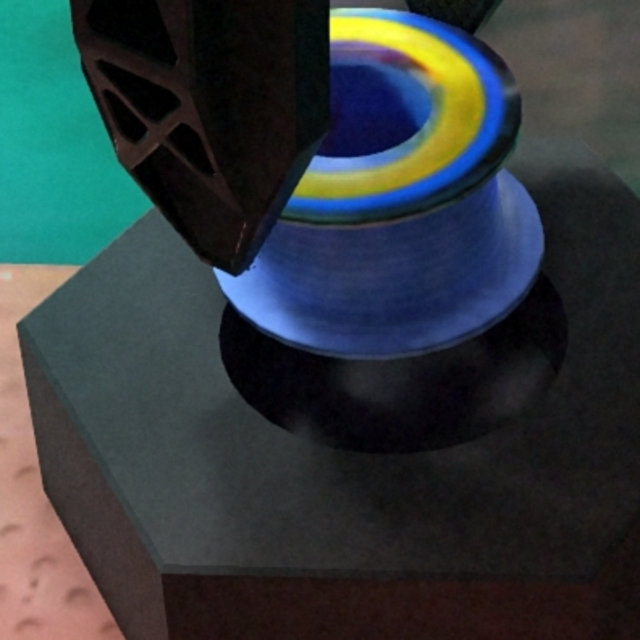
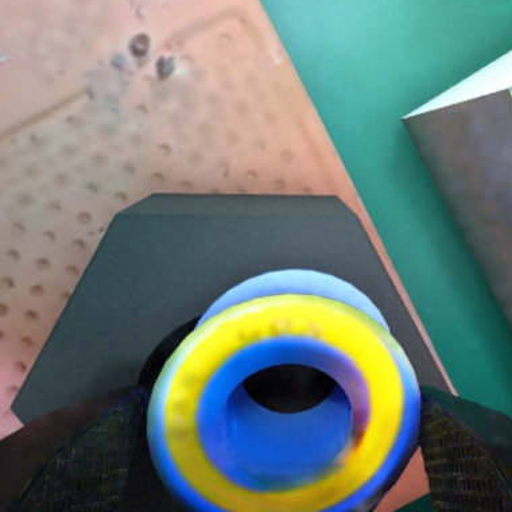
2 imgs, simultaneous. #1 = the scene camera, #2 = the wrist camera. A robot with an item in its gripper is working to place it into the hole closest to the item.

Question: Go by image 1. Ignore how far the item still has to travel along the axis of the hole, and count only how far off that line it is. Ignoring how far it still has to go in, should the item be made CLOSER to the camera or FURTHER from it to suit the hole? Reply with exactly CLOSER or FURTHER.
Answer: CLOSER

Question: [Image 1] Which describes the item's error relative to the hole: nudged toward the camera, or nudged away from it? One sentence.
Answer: It's nudged away from the camera.

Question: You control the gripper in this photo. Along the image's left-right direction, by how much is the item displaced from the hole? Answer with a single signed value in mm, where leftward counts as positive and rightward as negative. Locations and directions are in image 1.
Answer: +1.7 mm

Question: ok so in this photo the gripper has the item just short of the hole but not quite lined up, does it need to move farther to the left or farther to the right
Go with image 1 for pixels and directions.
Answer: farther to the right

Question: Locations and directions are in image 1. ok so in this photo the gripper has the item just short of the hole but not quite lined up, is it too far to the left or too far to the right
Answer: too far to the left
